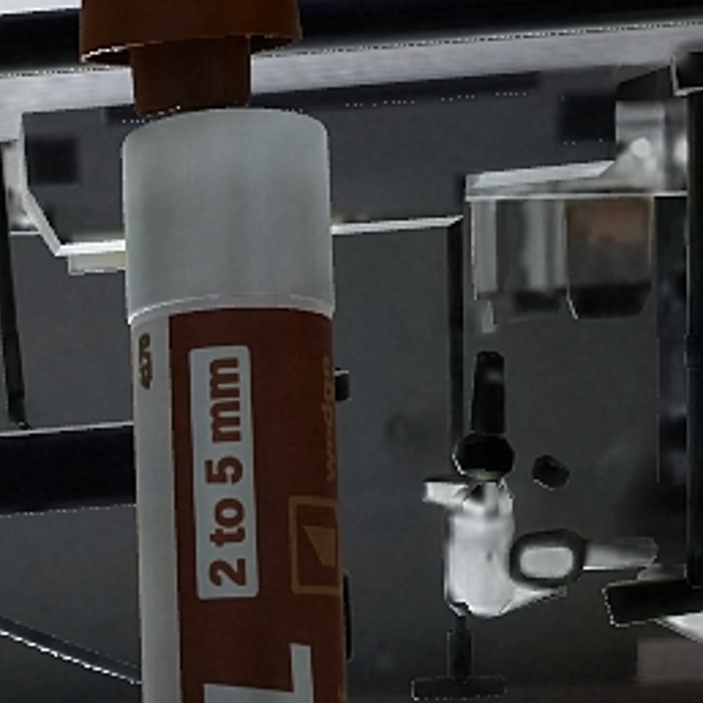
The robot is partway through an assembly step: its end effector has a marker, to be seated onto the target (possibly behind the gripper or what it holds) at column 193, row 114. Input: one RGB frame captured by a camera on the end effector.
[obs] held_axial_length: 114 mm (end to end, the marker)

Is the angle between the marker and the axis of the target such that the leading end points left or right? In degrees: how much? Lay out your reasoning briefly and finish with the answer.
Leading end at [223, 138]
30 mm back along its center line: [236, 478]
If it were straight, that would be at [242, 478]
The difference has a component of 6.8 px left
At about 11.52 px/mm, that's 6.8 / 11.52 = 0.6 mm
Its back end leans asin(0.6 / 30) = 1° that way, so its leading end points right
Answer: 1 degree right
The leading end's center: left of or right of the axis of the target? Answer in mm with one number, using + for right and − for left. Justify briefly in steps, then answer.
Leading end at [223, 138], target at [193, 114]
Gap along the axis ≈ 2.1 mm
Pushed straight on, it lands at [222, 114]
Its miss has a component of 28.8 px right
Scale that way ≈ 11.63 px/mm
Offset = 28.8 / 11.63 = 2.5 mm
Answer: 2.5
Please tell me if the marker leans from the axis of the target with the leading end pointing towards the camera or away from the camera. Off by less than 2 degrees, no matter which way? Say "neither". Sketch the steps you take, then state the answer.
If it were straight, the marker would be seen about 86° from end-on
It's seen about 73° from end-on
Its back end leans 86 - 73 = 13° towards the camera, so its leading end points away from the camera
Answer: Away
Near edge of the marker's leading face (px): [223, 106]
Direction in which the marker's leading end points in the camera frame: [-0.02, -1.00, 0.09]
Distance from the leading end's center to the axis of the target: 3.3 mm
